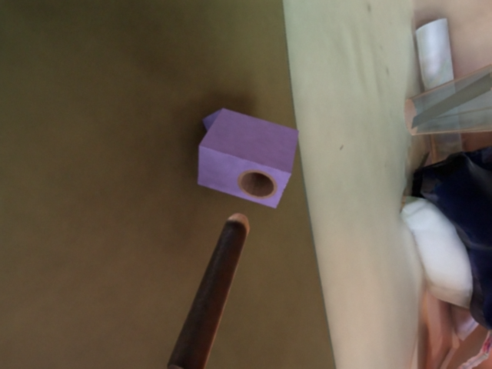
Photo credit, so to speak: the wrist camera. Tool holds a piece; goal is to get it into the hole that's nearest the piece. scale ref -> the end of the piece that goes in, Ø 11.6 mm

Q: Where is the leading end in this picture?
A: (239, 218)

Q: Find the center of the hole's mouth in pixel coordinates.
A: (257, 185)

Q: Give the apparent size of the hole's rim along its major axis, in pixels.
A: 34 px

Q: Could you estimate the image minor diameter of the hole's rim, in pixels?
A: 23 px

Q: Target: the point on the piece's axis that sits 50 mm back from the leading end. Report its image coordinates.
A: (197, 334)

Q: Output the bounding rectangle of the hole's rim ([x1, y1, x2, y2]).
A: [240, 172, 273, 196]

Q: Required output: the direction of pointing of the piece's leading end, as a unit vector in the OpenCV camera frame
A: [0.27, -0.69, 0.67]

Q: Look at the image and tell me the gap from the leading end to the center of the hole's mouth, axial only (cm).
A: 1.89 cm

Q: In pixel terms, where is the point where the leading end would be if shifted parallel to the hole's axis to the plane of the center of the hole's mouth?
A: (249, 189)

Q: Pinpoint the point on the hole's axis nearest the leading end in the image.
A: (248, 214)

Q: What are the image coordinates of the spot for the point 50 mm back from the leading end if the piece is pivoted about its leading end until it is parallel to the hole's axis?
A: (200, 336)

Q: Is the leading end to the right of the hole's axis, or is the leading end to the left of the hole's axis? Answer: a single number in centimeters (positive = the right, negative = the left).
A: -0.30

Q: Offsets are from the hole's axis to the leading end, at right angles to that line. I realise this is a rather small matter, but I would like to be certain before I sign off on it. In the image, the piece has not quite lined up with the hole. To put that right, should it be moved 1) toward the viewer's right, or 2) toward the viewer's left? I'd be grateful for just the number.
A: 1

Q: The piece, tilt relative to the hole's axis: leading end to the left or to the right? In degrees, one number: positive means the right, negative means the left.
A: 1.3

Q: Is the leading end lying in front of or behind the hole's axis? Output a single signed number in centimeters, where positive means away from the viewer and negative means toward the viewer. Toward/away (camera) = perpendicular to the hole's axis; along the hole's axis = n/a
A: 0.53
